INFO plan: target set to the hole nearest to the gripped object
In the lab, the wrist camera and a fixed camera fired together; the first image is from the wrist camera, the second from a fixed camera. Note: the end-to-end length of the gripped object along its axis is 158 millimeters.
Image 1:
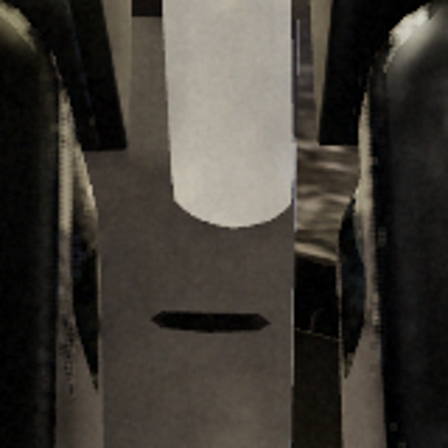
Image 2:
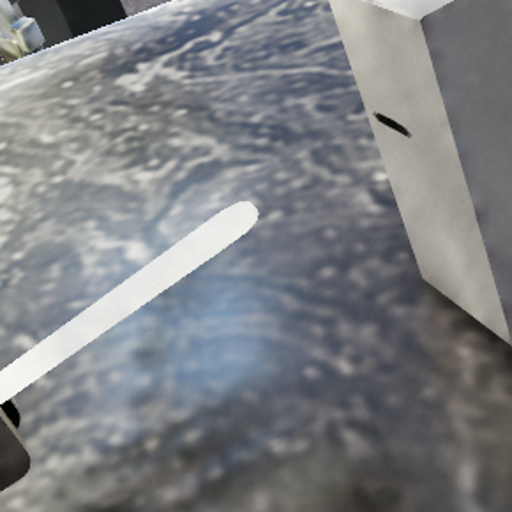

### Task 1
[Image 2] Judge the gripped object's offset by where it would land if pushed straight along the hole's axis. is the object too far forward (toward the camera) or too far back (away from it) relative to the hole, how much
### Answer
too far back, 5.4 mm
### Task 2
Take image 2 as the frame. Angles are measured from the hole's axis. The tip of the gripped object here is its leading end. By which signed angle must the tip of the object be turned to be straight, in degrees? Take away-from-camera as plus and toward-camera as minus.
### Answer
+3.2°
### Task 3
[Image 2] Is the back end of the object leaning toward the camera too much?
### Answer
No
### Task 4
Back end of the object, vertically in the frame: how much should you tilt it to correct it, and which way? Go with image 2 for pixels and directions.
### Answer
7.1°, up
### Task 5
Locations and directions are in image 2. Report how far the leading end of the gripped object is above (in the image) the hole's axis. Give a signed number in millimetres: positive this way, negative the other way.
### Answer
-1.1
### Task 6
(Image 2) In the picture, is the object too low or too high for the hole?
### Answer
It's too low in the picture.
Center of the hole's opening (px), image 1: [209, 322]
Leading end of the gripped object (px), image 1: [234, 221]
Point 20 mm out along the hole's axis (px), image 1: [201, 279]
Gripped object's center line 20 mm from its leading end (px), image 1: [227, 130]
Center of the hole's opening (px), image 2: [391, 123]
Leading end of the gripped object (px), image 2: [253, 206]
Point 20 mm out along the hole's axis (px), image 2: [305, 170]
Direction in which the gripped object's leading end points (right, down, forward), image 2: [0.79, -0.59, 0.16]
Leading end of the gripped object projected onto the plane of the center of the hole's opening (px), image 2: [385, 132]
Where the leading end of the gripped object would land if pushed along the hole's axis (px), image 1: [243, 297]
